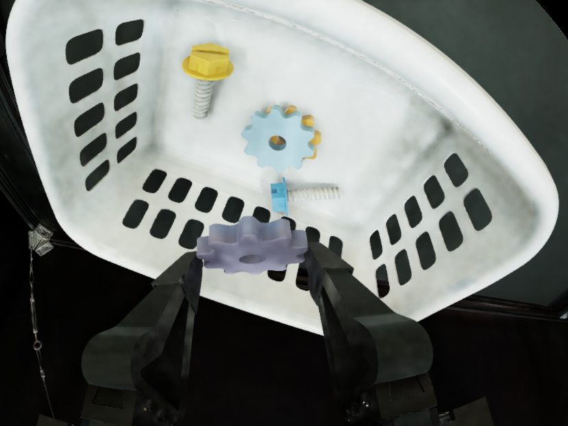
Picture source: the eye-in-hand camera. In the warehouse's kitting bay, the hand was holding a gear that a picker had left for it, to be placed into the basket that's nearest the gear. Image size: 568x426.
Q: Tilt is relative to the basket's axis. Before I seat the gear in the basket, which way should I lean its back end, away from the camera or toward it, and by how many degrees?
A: Toward the camera, by 12 degrees.
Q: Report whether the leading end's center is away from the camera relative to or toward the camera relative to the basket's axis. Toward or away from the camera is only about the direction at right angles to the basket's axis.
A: away
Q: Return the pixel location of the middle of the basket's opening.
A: [258, 212]
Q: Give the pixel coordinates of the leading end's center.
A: [252, 242]
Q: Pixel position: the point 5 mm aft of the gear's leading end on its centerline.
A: [252, 251]
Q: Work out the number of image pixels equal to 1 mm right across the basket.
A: 2.1
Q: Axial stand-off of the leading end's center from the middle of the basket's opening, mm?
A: 10 mm
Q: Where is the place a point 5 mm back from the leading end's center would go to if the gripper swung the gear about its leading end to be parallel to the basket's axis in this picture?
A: [249, 250]
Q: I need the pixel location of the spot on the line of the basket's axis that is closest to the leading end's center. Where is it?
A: [253, 228]
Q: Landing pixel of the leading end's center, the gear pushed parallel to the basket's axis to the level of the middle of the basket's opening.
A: [256, 226]
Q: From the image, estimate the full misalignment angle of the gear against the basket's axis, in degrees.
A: 21°
